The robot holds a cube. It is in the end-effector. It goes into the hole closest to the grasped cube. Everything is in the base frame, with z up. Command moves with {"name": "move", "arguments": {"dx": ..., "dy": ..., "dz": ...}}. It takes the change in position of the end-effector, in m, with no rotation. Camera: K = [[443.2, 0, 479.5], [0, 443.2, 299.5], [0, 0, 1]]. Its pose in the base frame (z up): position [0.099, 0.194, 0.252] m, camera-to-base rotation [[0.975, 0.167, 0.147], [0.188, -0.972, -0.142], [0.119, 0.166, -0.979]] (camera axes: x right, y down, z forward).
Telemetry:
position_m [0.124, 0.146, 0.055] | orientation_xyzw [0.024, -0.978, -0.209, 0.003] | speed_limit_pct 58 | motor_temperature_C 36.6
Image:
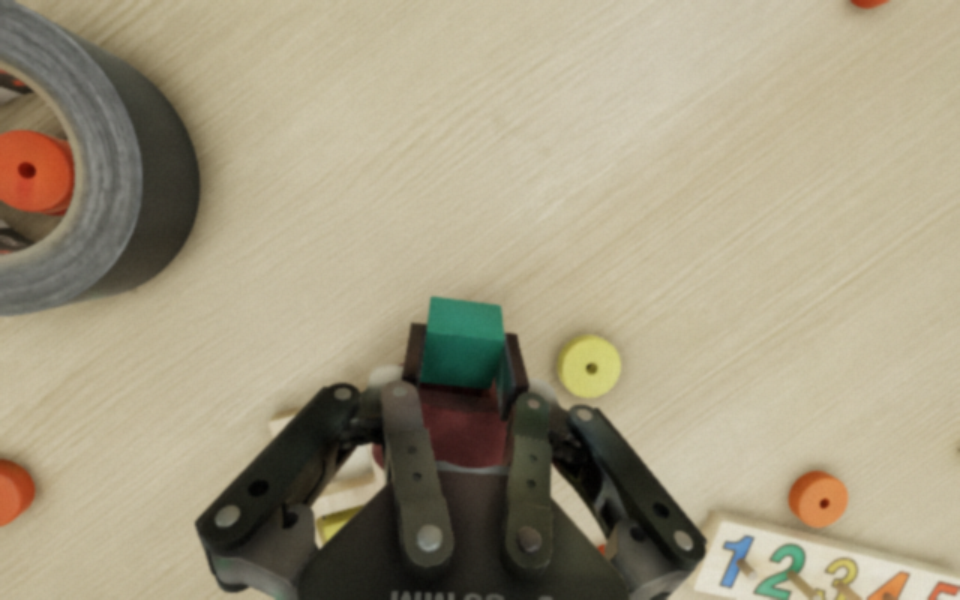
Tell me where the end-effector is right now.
[0.124, 0.146, 0.055]
